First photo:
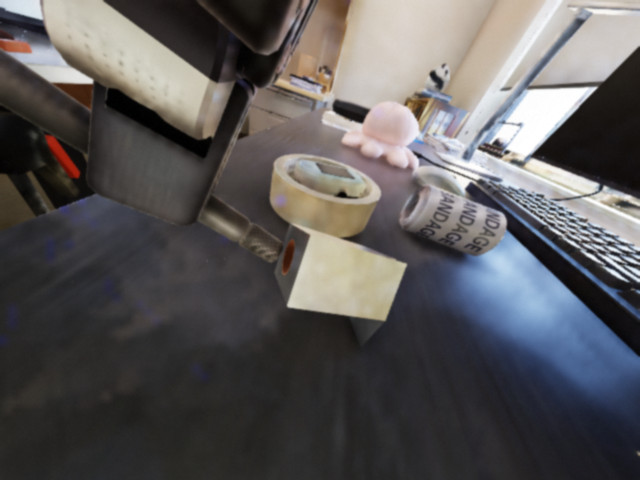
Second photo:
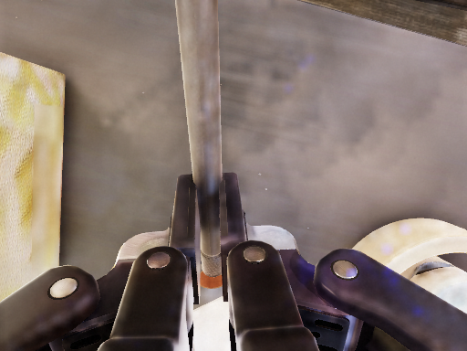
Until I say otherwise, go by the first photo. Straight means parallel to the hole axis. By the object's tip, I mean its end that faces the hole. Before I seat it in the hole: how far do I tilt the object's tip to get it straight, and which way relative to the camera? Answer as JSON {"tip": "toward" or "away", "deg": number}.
{"tip": "toward", "deg": 14}
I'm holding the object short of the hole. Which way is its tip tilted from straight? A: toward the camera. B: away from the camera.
B
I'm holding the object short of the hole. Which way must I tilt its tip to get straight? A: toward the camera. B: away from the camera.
A
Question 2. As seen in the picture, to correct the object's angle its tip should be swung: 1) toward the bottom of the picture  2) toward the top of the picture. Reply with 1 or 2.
2
